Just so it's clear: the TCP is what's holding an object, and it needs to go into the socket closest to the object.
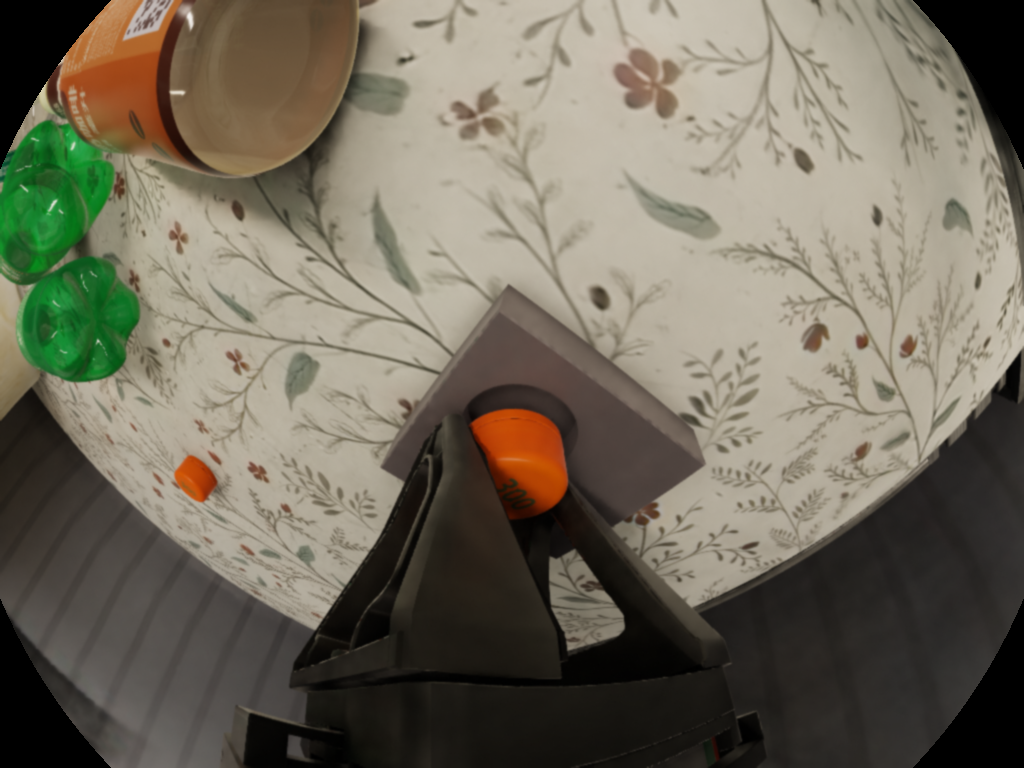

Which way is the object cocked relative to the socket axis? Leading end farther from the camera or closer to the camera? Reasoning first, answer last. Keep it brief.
If it were straight, the object would be seen about 44° from end-on
It's seen about 48° from end-on
Its back end leans 48 - 44 = 4° farther from the camera, so its leading end points closer to the camera
Final answer: Closer
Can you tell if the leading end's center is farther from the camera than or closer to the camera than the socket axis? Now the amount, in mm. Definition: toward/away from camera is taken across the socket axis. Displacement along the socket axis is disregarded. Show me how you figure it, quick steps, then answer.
Leading end at [510, 445], socket at [518, 433]
Gap along the axis ≈ 5.0 mm
Pushed straight in, it lands at [512, 434]
Its miss has a component of 2.5 px farther from the camera
Scale that way ≈ 2.43 px/mm
Offset = 2.5 / 2.43 = 1.0 mm
Final answer: Farther, 1.0 mm
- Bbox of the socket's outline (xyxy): [460, 384, 578, 473]
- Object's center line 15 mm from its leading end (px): [513, 486]
